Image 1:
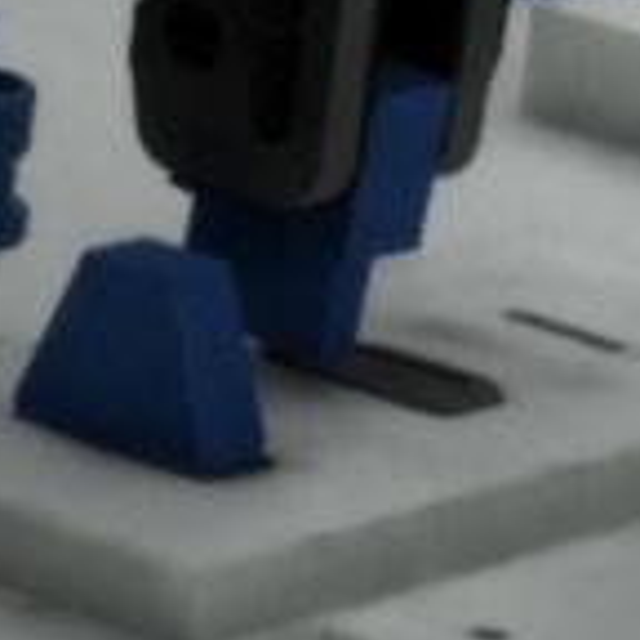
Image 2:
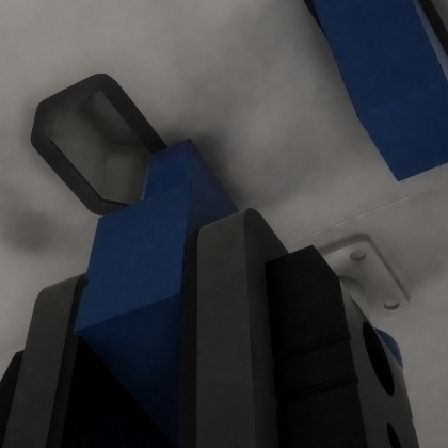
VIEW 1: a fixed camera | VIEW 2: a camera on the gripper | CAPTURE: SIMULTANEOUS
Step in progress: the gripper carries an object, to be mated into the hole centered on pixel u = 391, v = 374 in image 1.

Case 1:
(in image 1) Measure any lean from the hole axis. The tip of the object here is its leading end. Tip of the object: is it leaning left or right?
Left.
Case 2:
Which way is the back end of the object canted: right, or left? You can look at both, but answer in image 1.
It's canted right.
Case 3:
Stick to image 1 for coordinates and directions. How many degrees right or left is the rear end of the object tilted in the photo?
5.1° right.
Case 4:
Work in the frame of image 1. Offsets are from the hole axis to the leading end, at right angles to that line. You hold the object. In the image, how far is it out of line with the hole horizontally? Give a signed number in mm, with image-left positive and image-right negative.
+11.9 mm
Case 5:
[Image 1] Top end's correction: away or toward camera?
away
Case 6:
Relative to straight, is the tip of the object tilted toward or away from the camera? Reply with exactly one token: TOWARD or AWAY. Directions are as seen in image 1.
AWAY
